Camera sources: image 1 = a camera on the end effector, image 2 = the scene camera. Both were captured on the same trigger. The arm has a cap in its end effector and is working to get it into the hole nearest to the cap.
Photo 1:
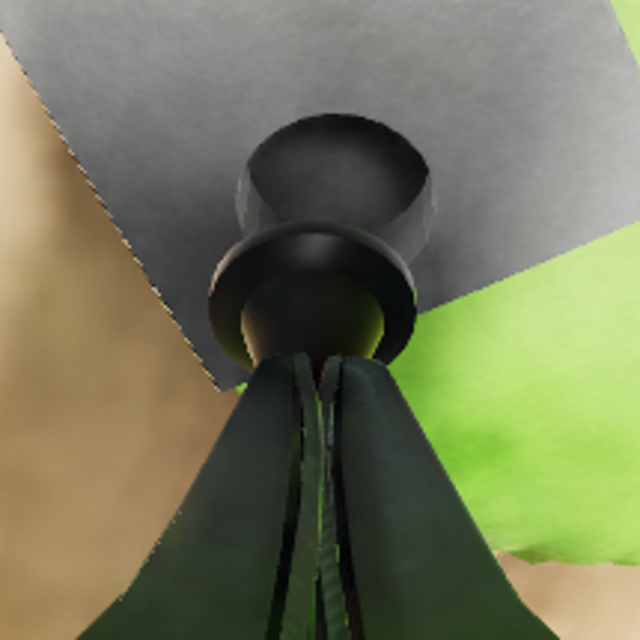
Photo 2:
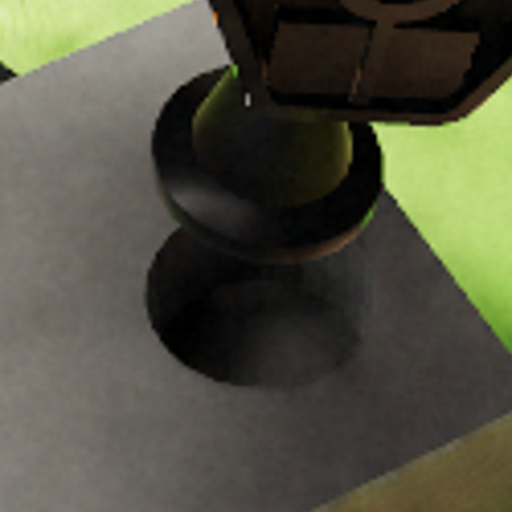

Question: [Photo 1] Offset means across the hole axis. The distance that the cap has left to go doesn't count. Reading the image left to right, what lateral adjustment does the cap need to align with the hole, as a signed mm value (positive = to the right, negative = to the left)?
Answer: +1.5 mm

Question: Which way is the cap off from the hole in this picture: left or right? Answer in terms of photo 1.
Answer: left

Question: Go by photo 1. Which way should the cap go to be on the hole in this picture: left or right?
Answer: right

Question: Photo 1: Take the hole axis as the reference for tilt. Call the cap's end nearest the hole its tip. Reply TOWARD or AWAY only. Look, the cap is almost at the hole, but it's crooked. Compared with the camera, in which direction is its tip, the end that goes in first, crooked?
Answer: TOWARD

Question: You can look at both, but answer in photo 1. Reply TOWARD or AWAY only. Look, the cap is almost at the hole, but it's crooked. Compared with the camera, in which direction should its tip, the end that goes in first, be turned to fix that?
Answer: AWAY
